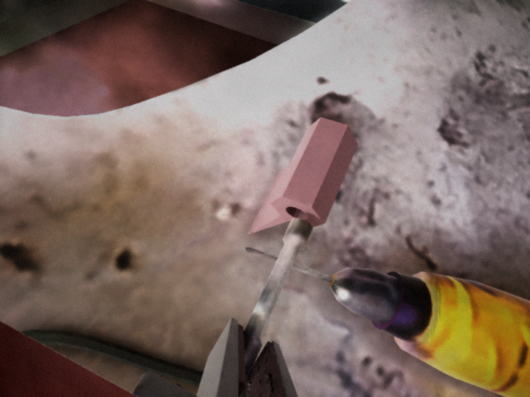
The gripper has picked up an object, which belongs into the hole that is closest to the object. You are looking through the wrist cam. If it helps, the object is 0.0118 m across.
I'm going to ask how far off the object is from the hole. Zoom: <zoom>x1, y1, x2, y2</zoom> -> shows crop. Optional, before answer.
<zoom>250, 160, 380, 290</zoom>
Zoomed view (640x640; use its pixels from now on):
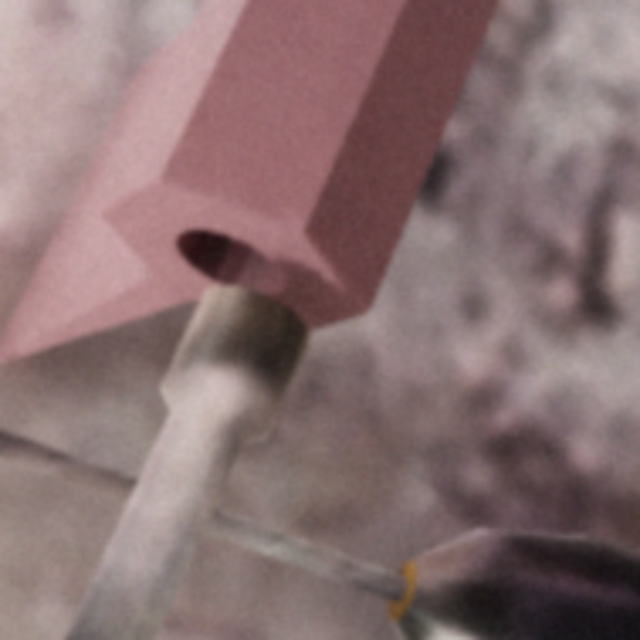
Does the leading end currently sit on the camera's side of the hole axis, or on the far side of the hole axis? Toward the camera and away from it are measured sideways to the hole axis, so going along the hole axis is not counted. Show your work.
Leading end at (256, 316), hole at (230, 263)
Gap along the axis ≈ 5.7 mm
Pushed straight in, it lands at (277, 270)
Its miss has a component of 12.2 px towards the camera
Scale that way ≈ 3.81 px/mm
Offset = 12.2 / 3.81 = 3.2 mm
So: Camera's side
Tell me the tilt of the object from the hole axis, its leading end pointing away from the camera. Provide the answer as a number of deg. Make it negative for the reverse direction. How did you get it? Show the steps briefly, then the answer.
Leading end at (256, 316)
30 mm back along its center line: (139, 576)
If it were straight, that would be at (140, 578)
The difference has a component of 0.9 px towards the camera
At about 2.49 px/mm, that's 0.9 / 2.49 = 0.4 mm
Its tail end leans asin(0.4 / 30) = 1° that way, so its leading end points away from the camera
So: 1
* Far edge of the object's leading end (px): (247, 336)
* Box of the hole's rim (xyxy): [175, 230, 286, 295]
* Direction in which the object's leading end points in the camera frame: [0.42, -0.81, 0.41]
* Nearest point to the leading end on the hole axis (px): (209, 308)
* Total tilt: 1°
